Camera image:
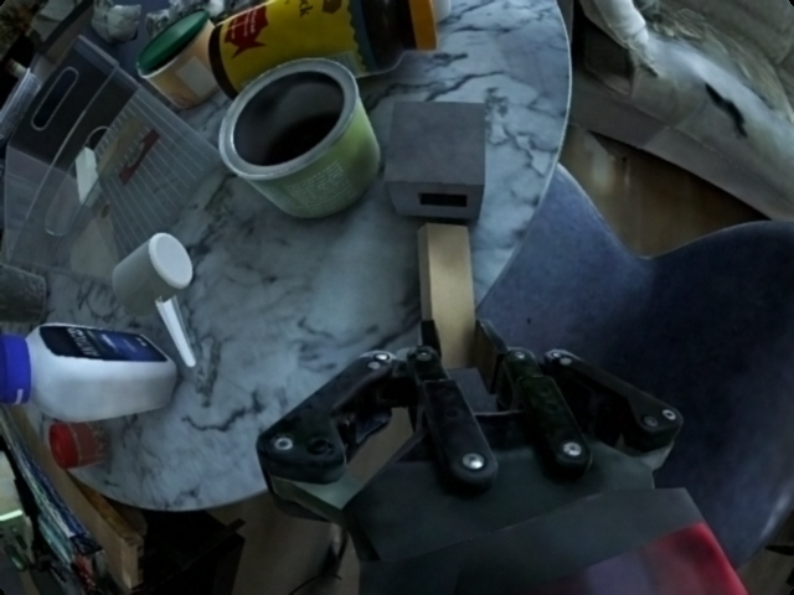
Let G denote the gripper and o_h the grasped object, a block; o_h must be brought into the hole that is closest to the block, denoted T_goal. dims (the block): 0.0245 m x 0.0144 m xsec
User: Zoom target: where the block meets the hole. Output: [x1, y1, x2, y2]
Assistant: [290, 140, 550, 400]
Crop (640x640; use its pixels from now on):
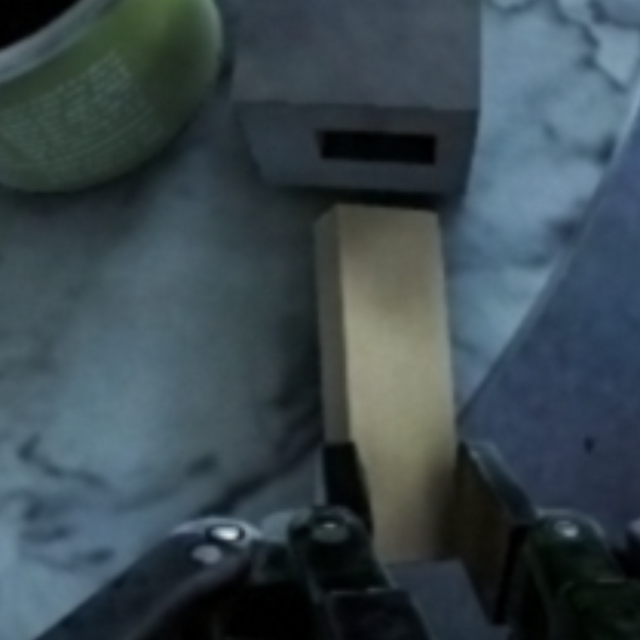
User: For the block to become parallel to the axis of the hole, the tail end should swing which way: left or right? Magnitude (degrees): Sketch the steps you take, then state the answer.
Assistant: Leading end at [375, 217]
50 mm back along its center line: [390, 442]
If it were straight, that would be at [356, 441]
The difference has a component of 33.6 px right
At about 4.73 px/mm, that's 33.6 / 4.73 = 7.1 mm
Its tail end leans asin(7.1 / 50) = 8° that way, so its leading end points left
Answer: Left, 8°
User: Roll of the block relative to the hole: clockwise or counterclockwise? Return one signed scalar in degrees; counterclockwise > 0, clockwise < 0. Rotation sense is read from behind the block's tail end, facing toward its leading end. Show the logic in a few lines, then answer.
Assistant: Across its leading end, its midline runs from [323, 213] to [424, 221]
Matched to the hole, that would run from [320, 221] to [430, 213]
So it's rolled about 26° clockwise
Answer: -26
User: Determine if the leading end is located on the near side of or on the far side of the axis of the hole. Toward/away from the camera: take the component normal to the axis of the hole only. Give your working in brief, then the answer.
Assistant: Leading end at [375, 217], hole at [376, 147]
Gap along the axis ≈ 13.6 mm
Pushed straight in, it lands at [379, 161]
Its miss has a component of 13.9 px to the far side
Scale that way ≈ 1.78 px/mm
Offset = 13.9 / 1.78 = 7.8 mm
Answer: Far side
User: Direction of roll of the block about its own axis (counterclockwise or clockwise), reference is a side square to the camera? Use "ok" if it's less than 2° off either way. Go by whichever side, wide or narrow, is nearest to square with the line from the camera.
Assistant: Clockwise
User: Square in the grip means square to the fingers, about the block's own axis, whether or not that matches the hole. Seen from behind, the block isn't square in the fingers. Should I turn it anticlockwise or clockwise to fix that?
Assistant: anticlockwise
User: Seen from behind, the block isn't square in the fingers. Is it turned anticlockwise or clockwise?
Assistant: clockwise
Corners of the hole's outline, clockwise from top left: [313, 129], [437, 135], [434, 165], [320, 159]
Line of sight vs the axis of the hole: 66°
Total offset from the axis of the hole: 7.9 mm
